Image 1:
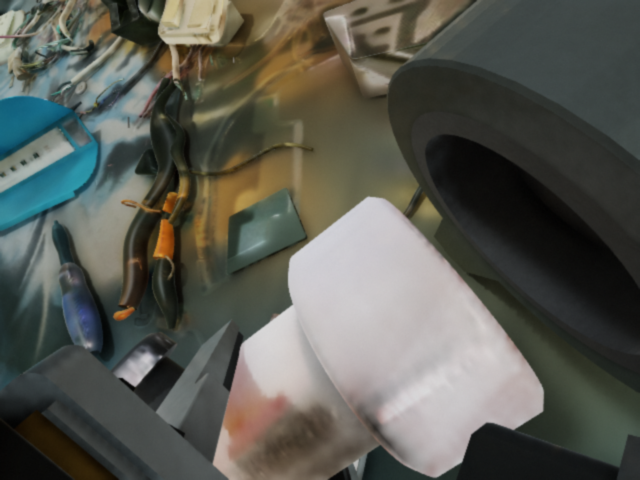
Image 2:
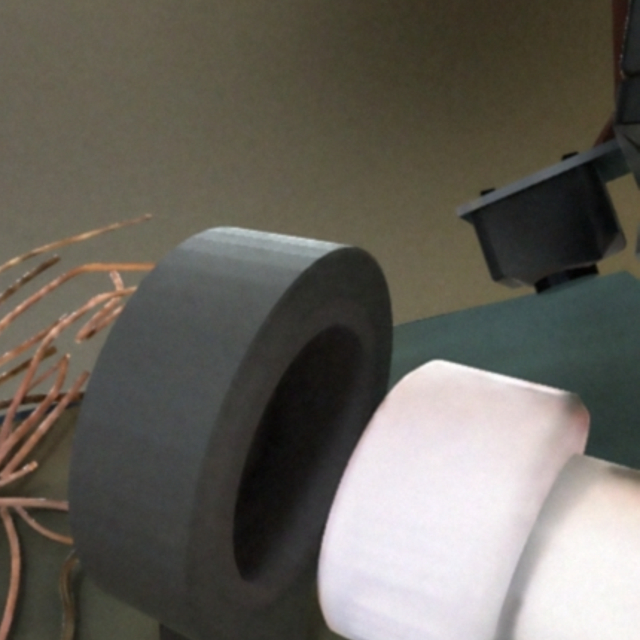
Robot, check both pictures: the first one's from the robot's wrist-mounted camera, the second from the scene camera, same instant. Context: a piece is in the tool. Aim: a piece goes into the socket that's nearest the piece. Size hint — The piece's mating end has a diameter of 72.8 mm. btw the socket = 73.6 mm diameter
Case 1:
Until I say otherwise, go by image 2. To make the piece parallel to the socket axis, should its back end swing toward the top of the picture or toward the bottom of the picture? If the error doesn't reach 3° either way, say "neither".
neither
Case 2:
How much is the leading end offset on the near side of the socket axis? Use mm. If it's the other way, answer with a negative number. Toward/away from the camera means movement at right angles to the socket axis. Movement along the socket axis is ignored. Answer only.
-2
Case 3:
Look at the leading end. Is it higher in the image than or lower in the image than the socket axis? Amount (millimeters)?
3 mm lower
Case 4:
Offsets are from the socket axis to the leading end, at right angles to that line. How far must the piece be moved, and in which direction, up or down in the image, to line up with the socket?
3 mm up
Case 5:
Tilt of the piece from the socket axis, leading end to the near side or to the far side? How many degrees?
1° to the far side
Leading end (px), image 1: (450, 286)
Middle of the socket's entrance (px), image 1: (512, 240)
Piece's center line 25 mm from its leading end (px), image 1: (383, 334)
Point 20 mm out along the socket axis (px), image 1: (454, 283)
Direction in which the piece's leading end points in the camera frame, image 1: [0.78, -0.61, -0.13]
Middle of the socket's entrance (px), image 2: (305, 459)
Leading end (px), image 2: (381, 495)
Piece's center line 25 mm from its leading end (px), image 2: (484, 533)
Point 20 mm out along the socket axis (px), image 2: (378, 484)
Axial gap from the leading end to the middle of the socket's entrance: 21 mm
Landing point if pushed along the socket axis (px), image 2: (305, 469)
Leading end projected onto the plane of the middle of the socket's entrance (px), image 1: (509, 242)
